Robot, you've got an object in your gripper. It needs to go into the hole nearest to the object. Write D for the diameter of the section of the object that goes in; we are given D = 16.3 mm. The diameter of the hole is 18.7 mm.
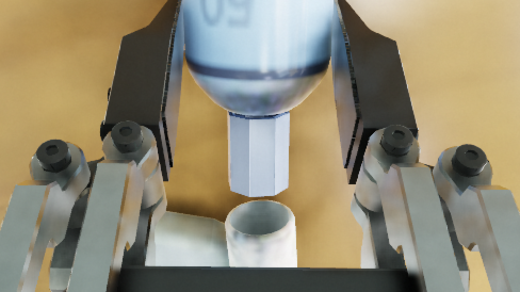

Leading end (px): (257, 184)
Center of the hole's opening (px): (259, 217)
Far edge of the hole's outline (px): (258, 201)
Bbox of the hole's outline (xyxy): [230, 200, 289, 235]
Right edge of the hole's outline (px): (289, 214)
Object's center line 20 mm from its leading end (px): (258, 117)
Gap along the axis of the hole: 18 mm
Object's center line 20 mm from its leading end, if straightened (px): (252, 121)
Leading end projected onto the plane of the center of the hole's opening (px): (262, 235)

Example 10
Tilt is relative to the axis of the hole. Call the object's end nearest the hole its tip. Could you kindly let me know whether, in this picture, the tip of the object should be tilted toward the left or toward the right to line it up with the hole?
The tip should be tilted toward the right.

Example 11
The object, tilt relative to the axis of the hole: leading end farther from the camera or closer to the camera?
Closer

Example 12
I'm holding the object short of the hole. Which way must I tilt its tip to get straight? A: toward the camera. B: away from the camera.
B

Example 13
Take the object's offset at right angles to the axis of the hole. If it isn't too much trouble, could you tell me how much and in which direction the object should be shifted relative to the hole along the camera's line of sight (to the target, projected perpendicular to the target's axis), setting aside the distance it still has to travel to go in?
10 mm away from the camera
